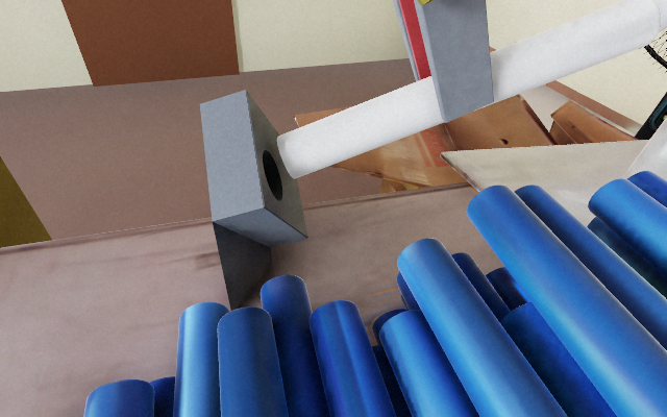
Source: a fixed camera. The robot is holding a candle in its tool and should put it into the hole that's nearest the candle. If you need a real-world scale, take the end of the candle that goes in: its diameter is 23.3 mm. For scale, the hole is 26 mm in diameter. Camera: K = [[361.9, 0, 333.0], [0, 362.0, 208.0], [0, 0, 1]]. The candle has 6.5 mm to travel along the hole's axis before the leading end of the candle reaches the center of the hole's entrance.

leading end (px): (285, 158)
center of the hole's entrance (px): (273, 175)
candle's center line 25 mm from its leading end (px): (330, 140)
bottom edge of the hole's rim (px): (280, 200)
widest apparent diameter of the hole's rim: 53 px
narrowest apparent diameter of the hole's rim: 14 px
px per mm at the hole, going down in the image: 2.0
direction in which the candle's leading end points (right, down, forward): [-0.94, 0.34, 0.10]
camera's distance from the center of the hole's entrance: 18.4 cm
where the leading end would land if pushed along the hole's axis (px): (273, 161)
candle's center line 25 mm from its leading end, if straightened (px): (331, 145)
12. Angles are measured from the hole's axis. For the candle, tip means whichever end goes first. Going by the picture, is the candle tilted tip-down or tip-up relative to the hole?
tip-down
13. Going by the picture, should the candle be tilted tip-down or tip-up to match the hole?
tip-up
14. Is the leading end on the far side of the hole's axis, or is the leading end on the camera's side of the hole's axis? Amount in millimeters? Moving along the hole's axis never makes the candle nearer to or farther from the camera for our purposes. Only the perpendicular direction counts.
8.9 mm to the far side
